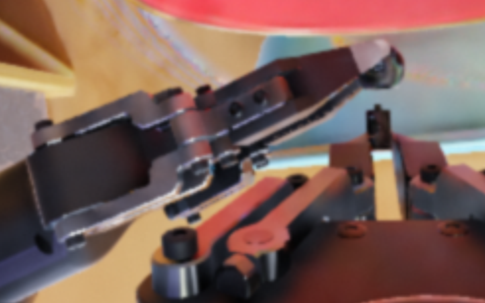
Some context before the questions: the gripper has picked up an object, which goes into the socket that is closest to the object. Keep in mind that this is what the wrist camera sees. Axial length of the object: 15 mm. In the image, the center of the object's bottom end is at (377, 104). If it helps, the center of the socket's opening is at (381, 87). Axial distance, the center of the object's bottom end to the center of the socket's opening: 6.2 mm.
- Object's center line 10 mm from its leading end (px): (379, 134)
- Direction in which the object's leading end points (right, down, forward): [-0.03, -0.96, 0.28]
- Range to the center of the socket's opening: 24.0 cm
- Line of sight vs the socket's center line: 84°
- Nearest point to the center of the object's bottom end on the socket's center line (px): (383, 105)
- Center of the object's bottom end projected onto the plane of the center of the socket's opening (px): (375, 86)
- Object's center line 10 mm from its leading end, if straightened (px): (380, 134)

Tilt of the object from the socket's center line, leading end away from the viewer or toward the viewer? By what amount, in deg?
3° away

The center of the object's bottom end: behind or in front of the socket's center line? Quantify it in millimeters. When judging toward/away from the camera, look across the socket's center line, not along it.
Hard to tell from this view: somewhere between 28 mm in front and 1 mm in front. I'd look again from closer, or from another side.
